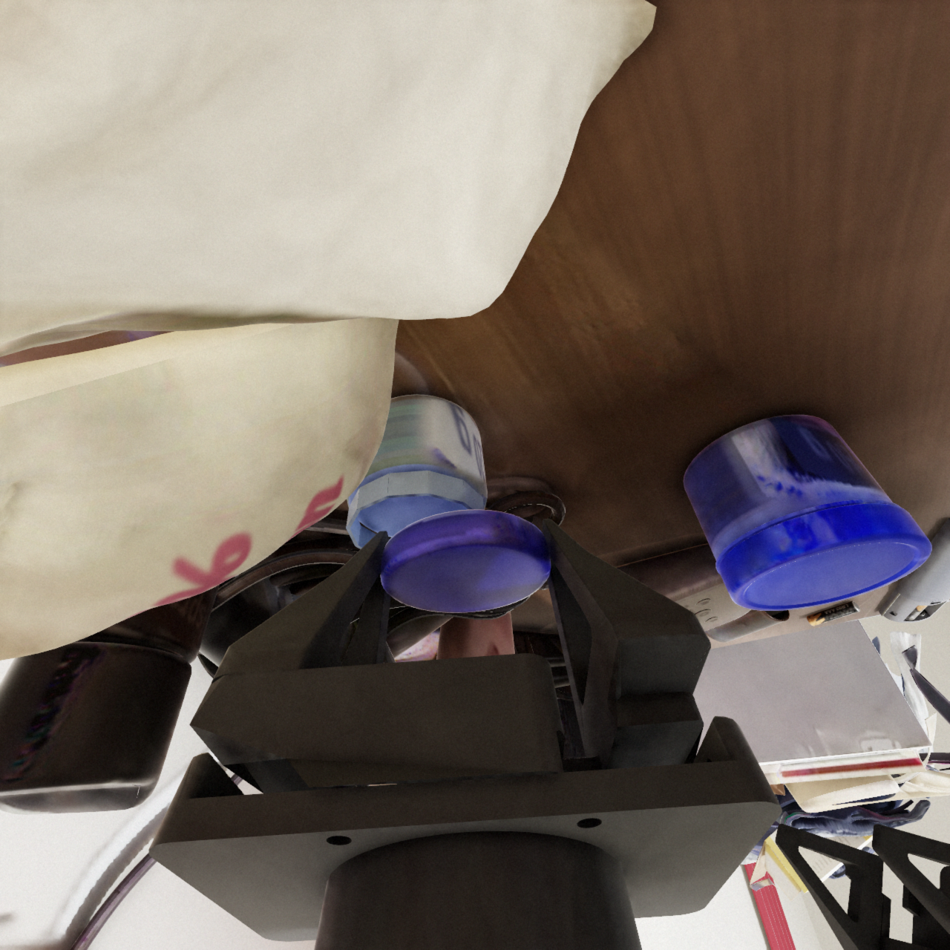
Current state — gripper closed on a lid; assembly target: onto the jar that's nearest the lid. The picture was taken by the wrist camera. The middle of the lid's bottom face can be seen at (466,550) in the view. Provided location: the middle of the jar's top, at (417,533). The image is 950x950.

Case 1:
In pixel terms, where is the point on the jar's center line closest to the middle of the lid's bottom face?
(417,557)
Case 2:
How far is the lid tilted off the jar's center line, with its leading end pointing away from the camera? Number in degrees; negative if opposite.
0
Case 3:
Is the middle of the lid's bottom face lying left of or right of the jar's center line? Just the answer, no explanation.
Right
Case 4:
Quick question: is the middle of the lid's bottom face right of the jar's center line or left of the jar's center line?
Right
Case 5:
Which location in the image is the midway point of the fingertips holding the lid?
(465,536)
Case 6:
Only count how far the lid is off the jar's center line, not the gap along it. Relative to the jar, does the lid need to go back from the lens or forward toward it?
Back from the lens, 5.0 mm.
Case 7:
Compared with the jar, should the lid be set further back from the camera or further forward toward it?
Further back
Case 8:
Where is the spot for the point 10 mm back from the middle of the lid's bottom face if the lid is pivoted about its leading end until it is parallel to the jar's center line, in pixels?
(467,575)
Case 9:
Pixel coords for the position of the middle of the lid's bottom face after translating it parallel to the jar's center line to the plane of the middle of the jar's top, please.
(465,525)
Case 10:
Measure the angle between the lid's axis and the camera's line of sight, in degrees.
62 degrees
